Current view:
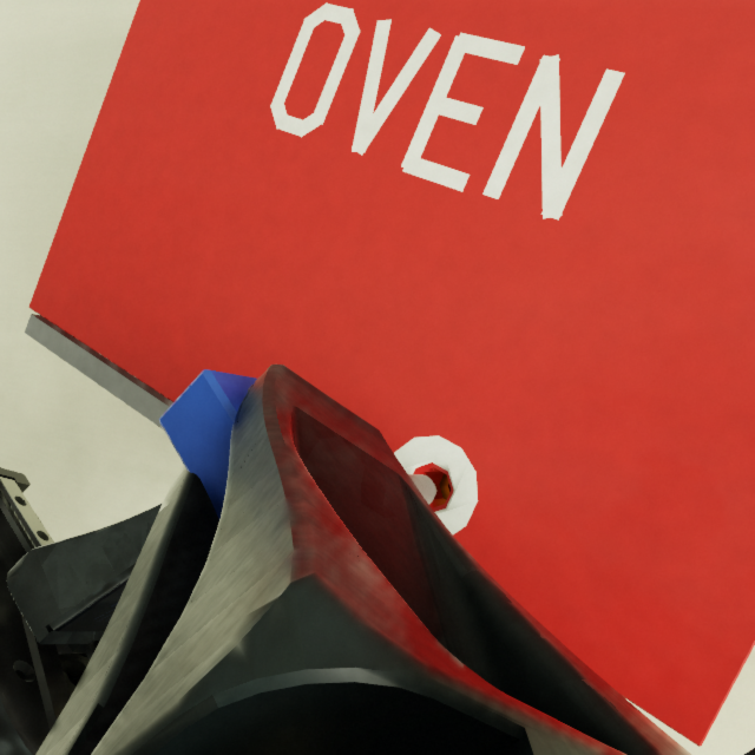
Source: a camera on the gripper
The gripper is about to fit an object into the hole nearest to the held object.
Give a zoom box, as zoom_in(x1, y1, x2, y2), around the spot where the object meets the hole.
zoom_in(380, 410, 500, 530)
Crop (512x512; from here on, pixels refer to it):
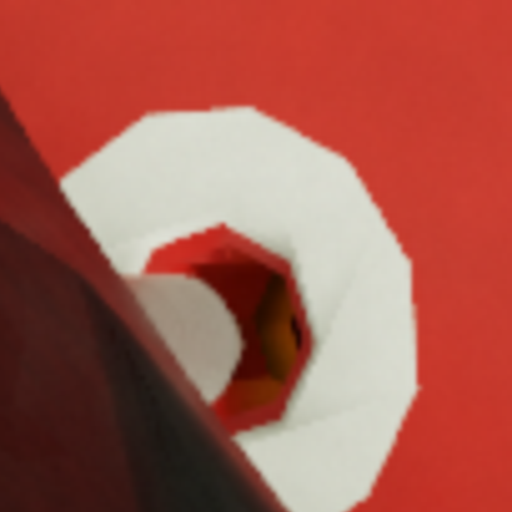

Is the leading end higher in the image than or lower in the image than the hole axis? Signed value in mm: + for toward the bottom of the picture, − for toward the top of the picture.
+0.5

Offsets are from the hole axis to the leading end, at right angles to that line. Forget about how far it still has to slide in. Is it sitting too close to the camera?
Yes

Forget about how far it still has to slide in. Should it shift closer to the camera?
No

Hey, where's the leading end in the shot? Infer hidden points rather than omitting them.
(222, 342)

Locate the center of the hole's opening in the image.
(209, 333)

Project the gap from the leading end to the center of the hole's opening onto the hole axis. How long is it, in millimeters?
2.1 mm
